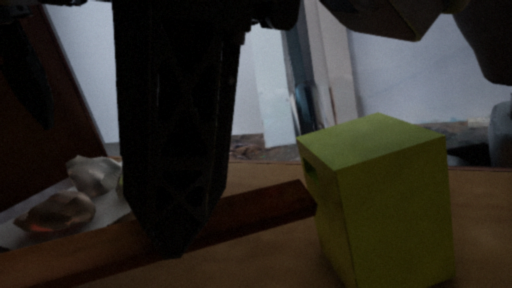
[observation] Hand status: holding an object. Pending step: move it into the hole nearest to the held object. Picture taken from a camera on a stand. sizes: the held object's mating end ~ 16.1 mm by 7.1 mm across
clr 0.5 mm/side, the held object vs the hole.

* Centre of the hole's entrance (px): (310, 170)
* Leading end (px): (306, 196)
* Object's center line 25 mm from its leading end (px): (250, 212)
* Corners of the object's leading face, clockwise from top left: (298, 178), (318, 204), (315, 216), (296, 190)
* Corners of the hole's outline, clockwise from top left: (302, 155), (315, 169), (319, 187), (305, 172)
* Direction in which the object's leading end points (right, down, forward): [0.93, -0.19, 0.33]
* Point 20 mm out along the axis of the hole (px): (265, 185)
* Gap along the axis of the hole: 5.0 mm
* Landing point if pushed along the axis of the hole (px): (318, 193)
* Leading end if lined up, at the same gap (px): (299, 174)
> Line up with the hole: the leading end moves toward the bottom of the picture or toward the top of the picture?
Up
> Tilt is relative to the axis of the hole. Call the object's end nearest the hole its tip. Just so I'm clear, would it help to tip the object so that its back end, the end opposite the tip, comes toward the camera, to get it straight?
No
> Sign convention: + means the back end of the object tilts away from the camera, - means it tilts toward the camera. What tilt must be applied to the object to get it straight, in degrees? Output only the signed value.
+14.1
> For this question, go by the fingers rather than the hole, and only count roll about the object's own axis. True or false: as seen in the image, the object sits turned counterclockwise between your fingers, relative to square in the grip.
False
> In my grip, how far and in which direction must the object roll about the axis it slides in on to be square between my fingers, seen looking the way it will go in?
13.8° counterclockwise
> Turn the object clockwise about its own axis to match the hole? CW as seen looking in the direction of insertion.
No
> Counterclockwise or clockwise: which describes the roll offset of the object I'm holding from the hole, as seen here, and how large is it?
Clockwise, 21.8°.
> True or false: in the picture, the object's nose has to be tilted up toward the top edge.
True
